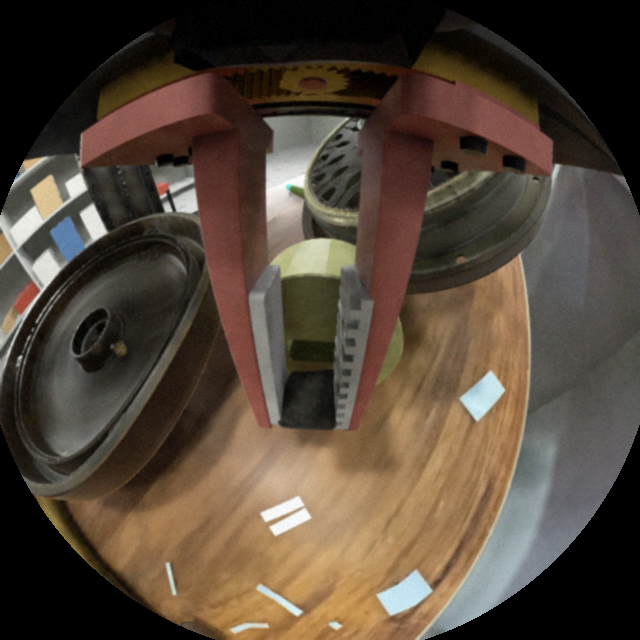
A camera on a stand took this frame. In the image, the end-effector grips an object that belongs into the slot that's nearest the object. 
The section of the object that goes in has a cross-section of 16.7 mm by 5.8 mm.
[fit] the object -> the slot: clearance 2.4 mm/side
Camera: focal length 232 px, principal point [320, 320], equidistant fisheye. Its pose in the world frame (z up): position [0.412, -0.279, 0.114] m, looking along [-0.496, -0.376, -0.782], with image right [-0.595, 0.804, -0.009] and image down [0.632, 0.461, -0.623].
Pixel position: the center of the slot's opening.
[317, 352]
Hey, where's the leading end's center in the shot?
[312, 372]
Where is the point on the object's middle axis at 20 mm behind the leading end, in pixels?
[305, 423]
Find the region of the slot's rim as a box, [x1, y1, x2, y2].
[287, 339, 347, 363]
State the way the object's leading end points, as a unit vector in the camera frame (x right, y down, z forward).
[0.08, -0.53, 0.84]
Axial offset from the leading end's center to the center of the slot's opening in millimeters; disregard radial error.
8.2 mm
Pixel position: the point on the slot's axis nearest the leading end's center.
[314, 369]
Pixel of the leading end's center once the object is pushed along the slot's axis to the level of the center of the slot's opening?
[315, 355]
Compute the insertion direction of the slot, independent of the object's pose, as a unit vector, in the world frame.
[-0.83, -0.50, -0.24]
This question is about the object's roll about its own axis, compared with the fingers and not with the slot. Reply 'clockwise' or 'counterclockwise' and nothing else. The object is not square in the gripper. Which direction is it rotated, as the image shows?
counterclockwise
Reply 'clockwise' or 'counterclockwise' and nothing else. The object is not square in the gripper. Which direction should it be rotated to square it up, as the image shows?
clockwise
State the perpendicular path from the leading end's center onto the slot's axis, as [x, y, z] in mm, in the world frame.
[-0.7, 0.4, 1.5]
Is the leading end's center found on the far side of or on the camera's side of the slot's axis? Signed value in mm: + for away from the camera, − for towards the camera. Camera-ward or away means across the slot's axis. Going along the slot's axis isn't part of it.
+1.6
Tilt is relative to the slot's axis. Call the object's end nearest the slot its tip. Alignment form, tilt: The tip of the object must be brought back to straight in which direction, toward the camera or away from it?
The tip must be brought back 6° toward the camera.
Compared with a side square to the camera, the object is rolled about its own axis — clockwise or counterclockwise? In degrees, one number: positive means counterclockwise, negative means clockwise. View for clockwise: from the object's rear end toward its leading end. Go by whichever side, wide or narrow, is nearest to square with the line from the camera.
+14
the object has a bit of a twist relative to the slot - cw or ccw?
ccw
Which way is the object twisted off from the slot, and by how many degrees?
Counterclockwise, 8°
